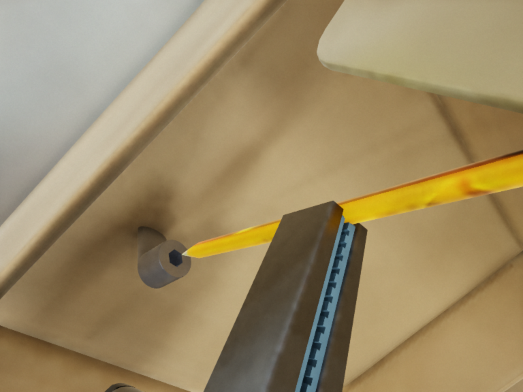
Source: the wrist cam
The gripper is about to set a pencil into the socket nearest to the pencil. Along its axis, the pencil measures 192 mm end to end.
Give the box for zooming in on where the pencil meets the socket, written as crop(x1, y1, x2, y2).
crop(150, 190, 250, 290)
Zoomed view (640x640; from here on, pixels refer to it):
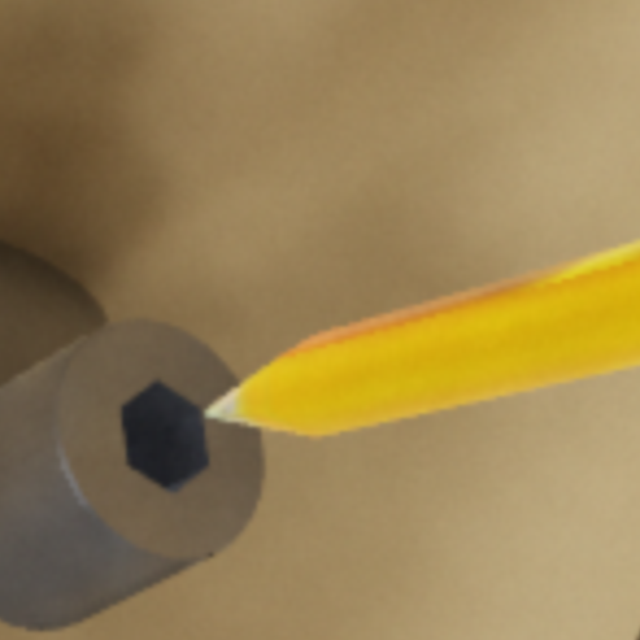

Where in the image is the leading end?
(207, 413)

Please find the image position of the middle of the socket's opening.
(165, 436)

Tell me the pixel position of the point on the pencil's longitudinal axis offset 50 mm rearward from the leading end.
(528, 331)

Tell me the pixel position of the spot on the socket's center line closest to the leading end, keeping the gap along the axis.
(208, 412)

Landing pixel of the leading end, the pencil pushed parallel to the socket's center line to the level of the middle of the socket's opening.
(164, 437)

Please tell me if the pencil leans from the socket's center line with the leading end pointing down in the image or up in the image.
up

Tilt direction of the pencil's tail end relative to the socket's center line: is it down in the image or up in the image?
down

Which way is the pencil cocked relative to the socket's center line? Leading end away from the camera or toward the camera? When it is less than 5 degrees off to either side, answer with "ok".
away

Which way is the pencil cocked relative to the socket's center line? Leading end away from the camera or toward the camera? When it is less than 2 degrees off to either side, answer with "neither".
away
